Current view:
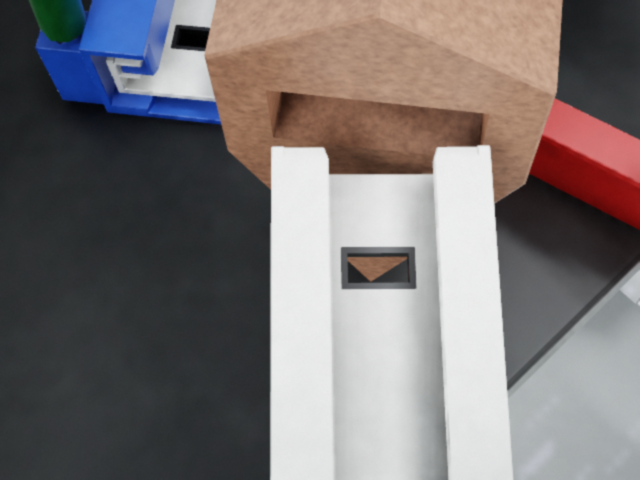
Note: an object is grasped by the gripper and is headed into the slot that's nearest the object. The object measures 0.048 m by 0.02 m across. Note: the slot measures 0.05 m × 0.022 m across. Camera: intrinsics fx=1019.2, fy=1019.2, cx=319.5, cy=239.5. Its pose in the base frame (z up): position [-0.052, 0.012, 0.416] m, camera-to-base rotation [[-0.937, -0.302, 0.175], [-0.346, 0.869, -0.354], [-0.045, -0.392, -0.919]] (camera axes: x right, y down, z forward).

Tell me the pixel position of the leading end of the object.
(377, 162)
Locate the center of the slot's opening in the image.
(375, 126)
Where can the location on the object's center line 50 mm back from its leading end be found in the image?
(384, 380)
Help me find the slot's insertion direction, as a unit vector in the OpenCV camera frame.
[0.14, -0.91, 0.38]
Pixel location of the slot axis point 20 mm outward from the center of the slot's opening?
(365, 204)
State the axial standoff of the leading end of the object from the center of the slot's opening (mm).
9.3 mm
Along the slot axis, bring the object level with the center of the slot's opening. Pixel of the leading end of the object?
(382, 126)
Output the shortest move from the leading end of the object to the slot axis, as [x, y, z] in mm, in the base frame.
[1.5, 0.3, -0.1]
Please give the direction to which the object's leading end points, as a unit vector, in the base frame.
[0.35, -0.93, 0.10]
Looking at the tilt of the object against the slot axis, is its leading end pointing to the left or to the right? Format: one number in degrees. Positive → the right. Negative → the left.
-9
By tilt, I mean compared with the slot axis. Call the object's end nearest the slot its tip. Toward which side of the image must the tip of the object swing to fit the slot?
Right
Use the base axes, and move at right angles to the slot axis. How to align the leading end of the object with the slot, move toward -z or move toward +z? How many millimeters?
-z, 0.1 mm
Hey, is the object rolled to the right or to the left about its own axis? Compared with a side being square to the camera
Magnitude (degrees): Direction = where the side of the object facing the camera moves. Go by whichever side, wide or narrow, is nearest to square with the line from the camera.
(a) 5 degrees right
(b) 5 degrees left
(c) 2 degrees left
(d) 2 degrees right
a
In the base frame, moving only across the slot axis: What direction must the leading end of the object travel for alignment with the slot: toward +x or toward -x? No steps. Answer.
+x
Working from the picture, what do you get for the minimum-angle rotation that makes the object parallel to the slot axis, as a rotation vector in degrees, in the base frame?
[5, 1, -9]
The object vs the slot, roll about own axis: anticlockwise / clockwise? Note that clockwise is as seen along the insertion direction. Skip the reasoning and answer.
clockwise
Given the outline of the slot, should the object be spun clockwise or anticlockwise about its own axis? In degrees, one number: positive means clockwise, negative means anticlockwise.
-3
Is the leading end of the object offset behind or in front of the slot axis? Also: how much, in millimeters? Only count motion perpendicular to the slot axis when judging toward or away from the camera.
in front, 0.2 mm
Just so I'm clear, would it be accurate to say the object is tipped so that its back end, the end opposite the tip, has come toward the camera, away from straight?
No
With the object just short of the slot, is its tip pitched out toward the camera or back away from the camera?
Out toward the camera
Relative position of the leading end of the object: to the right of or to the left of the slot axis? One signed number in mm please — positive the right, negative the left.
1.5
